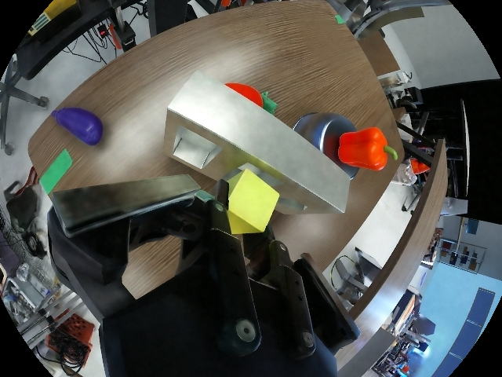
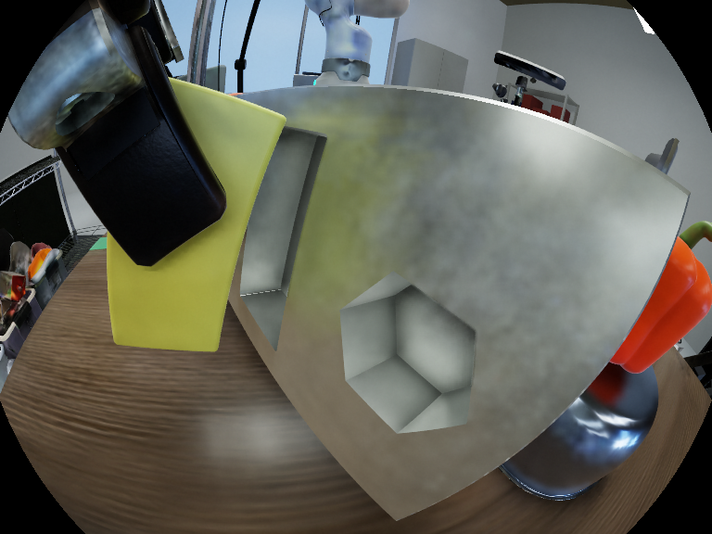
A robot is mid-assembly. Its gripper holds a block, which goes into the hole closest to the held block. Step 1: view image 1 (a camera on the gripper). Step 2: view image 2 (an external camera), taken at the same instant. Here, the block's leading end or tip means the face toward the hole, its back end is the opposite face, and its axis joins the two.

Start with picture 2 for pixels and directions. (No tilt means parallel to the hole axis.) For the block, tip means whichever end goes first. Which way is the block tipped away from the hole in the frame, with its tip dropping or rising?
dropping
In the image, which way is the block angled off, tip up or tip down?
Tip down
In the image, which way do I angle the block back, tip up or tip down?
Tip up
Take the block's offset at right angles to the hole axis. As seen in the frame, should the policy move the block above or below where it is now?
Below
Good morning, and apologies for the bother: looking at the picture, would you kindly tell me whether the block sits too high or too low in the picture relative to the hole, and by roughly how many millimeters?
Too high, by 2.4 mm
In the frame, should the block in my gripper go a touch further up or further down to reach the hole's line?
down
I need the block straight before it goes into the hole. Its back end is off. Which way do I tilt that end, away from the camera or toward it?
Toward the camera.
